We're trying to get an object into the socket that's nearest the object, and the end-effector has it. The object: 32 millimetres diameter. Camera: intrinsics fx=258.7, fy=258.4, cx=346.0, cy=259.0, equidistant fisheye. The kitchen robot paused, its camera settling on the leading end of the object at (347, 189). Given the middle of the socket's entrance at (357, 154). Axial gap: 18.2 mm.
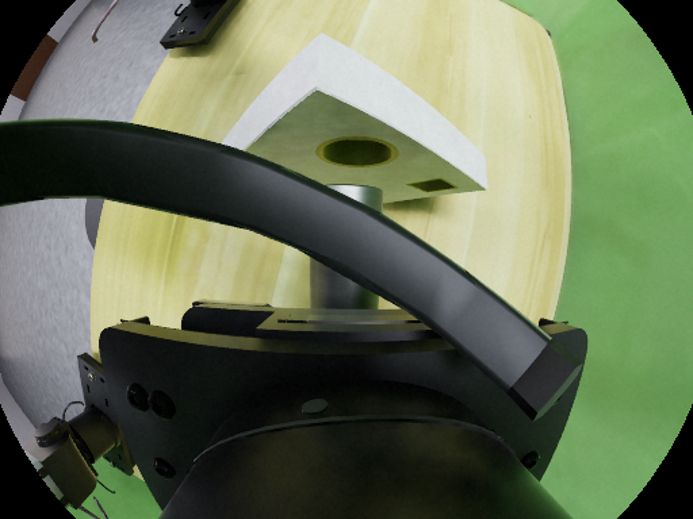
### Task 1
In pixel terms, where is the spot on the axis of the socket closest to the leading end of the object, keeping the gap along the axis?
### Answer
(356, 190)

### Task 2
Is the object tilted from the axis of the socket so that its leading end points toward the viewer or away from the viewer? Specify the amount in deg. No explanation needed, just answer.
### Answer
8 deg toward

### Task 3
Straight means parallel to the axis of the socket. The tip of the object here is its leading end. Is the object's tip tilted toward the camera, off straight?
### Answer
Yes.

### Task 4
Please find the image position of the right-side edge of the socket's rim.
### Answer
(392, 155)

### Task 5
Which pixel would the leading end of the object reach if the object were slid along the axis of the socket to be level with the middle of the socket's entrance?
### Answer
(347, 151)

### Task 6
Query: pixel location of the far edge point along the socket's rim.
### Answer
(356, 165)

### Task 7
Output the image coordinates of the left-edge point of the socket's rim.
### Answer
(322, 153)

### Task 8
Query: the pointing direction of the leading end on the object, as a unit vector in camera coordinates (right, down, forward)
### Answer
[0.03, -0.99, -0.15]

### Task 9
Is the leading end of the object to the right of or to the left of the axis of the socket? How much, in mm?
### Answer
4.3 mm left

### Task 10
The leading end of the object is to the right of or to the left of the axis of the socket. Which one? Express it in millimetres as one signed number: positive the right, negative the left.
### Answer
-4.3
